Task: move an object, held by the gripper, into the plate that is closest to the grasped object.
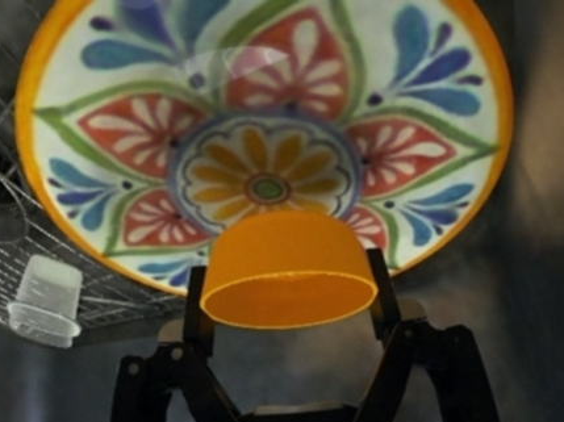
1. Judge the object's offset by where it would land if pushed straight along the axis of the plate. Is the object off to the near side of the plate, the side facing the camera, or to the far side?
near
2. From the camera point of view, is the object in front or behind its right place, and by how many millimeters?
In front, 6 mm
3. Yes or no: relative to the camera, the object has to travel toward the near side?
No
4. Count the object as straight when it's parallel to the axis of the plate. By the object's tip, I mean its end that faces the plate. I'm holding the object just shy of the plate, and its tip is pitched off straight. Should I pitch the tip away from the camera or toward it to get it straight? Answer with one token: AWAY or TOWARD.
AWAY
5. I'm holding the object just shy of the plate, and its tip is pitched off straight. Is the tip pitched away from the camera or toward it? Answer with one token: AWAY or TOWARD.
TOWARD
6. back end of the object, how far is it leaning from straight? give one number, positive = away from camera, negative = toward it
+5°
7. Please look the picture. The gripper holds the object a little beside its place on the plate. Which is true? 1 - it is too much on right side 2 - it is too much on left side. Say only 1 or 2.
1
